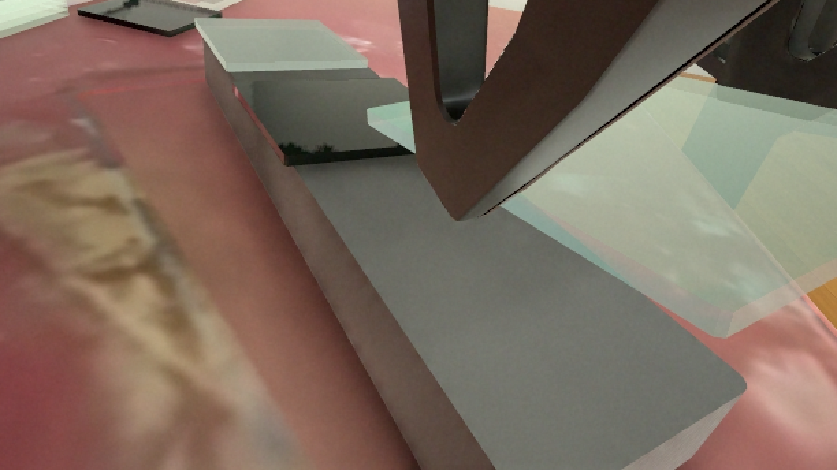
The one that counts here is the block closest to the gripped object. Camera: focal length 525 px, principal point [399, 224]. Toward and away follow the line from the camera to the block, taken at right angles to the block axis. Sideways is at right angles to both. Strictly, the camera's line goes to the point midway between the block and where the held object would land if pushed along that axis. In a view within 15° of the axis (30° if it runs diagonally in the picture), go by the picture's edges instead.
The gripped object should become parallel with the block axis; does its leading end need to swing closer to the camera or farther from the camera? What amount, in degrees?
1 degree farther
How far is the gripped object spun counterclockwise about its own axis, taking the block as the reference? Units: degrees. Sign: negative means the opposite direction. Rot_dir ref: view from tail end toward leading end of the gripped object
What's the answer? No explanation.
-1
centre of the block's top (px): [485, 259]
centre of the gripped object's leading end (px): [643, 143]
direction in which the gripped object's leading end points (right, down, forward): [0.04, 0.88, 0.47]
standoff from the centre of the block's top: 32 mm
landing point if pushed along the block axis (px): [578, 287]
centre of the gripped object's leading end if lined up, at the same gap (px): [529, 115]
